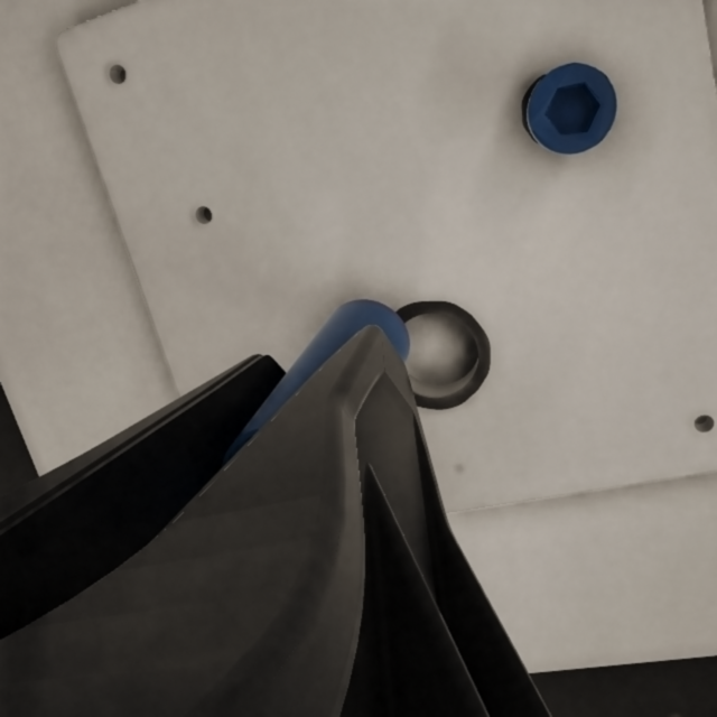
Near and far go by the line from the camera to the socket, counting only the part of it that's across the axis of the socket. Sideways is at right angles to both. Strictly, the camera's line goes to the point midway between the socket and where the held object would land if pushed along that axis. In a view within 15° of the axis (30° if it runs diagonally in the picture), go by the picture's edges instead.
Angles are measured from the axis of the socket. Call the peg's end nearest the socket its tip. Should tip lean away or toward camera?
away
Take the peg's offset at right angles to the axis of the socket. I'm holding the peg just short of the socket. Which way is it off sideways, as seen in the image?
Left.
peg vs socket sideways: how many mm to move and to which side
12 mm, right
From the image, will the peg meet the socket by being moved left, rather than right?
No
